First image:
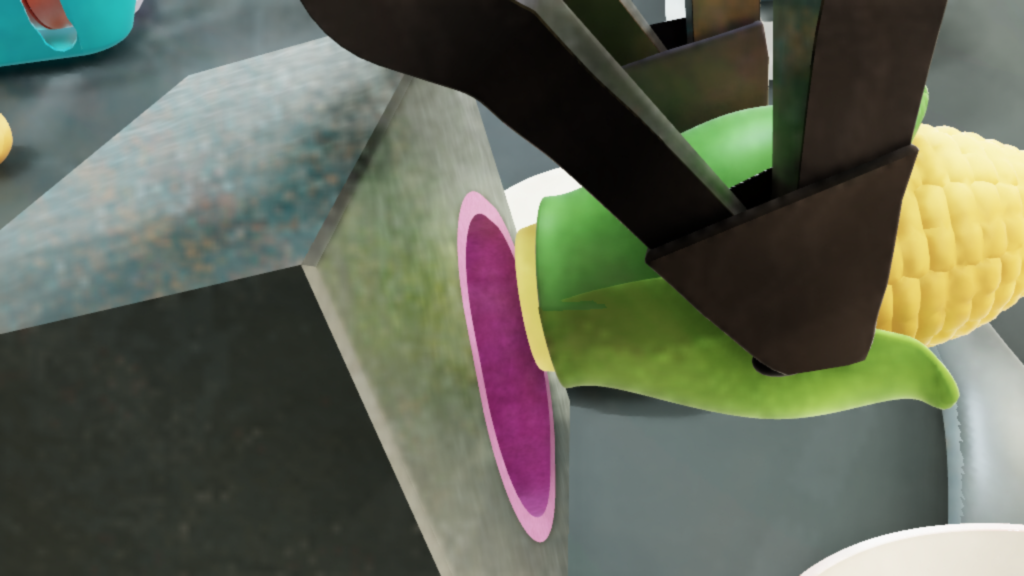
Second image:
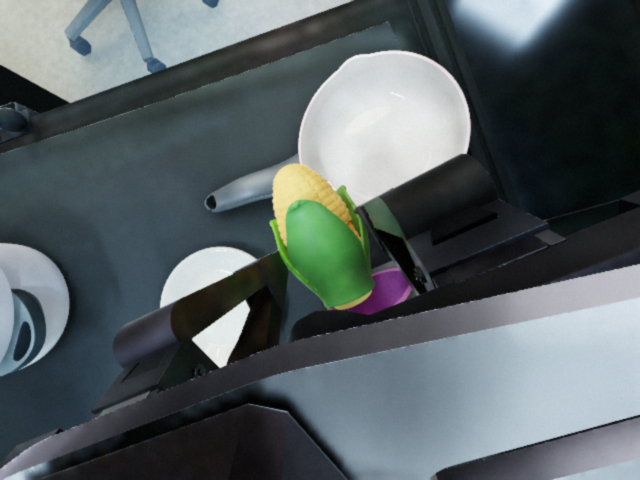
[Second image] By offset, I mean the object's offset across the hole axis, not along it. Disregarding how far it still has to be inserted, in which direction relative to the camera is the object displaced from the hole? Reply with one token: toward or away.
toward

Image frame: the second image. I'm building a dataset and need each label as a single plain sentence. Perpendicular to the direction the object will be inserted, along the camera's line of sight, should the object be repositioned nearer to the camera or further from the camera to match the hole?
It should be repositioned further from the camera.

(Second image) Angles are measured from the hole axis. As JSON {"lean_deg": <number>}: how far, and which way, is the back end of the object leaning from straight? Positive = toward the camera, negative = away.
{"lean_deg": -4}

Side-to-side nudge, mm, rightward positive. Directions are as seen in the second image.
9.7 mm

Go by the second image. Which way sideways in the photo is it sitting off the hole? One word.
left

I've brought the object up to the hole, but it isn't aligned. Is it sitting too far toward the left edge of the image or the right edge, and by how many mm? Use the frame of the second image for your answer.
The left edge, 9.7 mm
